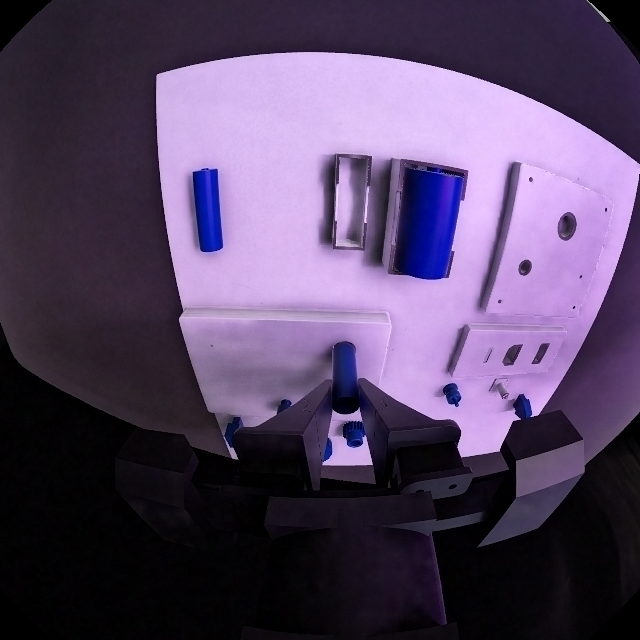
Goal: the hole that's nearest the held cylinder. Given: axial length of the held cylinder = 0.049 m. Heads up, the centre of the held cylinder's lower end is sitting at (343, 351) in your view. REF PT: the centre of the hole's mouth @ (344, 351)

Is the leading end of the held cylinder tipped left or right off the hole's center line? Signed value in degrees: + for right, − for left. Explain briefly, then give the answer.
Leading end at (343, 351)
30 mm back along its center line: (345, 382)
If it were straight, that would be at (346, 382)
The difference has a component of 1.0 px left
At about 1.65 px/mm, that's 1.0 / 1.65 = 0.6 mm
Its tail end leans asin(0.6 / 30) = 1° that way, so its leading end points right
Answer: 1

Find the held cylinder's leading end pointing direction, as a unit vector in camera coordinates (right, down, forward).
[0.03, -0.55, 0.83]

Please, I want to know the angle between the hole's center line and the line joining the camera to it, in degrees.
39

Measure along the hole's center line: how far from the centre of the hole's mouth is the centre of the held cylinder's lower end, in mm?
3.7 mm

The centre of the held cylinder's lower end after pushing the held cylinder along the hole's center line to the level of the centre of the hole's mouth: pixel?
(343, 347)
